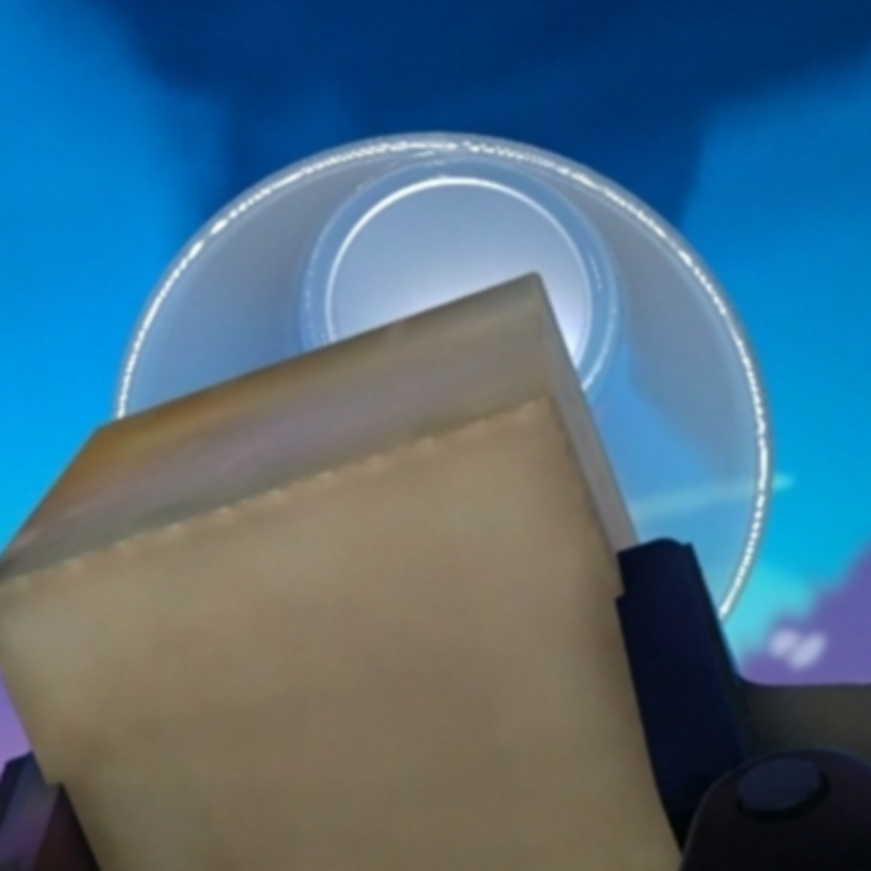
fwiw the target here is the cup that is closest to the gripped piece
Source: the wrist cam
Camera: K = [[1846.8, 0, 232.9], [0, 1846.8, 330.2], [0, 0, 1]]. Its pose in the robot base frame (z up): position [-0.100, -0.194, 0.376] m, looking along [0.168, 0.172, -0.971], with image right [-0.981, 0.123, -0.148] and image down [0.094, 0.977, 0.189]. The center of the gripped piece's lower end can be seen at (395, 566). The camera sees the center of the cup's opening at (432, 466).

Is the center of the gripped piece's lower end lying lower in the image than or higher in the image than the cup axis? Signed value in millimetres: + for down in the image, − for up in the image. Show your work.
Leading end at (395, 566), cup at (432, 466)
Gap along the axis ≈ 56.4 mm
Pushed straight in, it lands at (421, 437)
Its miss has a component of 28.9 px up in the image
Scale that way ≈ 7.1 px/mm
Offset = 28.9 / 7.1 = 4.1 mm
Final answer: -4.1
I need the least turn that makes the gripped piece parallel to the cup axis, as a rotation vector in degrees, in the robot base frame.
[2, 0, 0]
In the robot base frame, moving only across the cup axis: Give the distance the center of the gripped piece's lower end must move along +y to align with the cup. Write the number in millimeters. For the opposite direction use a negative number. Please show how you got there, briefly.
Move right ≈ 1.6 mm, along [-0.99, 0.12, 0.00]
Move down in the image ≈ 4.1 mm, along [0.12, 0.99, 0.00]
y: 1.6 × 0.12 + 4.1 × 0.99 = 4.3 mm
Final answer: +4.3
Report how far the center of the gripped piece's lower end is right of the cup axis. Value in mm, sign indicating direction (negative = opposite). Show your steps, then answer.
Leading end at (395, 566), cup at (432, 466)
Gap along the axis ≈ 56.4 mm
Pushed straight in, it lands at (421, 437)
Its miss has a component of 11.4 px left
Scale that way ≈ 7.36 px/mm
Offset = 11.4 / 7.36 = 1.5 mm
Final answer: -1.5
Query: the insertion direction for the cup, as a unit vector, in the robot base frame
[0.00, 0.00, -1.00]
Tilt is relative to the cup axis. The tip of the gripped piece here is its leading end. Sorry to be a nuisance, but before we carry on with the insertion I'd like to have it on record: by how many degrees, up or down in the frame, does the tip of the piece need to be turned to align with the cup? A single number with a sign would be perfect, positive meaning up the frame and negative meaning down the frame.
-2°
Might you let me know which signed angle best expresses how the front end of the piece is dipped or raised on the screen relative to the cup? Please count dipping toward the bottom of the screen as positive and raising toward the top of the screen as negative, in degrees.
-2°
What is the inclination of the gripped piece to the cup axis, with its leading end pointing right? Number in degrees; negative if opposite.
0
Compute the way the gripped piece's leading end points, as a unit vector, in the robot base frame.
[0.00, -0.03, -1.00]
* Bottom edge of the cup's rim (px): (425, 762)
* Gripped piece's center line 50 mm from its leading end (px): (358, 780)
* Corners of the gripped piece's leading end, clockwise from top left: (93, 426), (538, 268), (702, 709), (264, 838)
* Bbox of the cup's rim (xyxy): [123, 151, 754, 758]
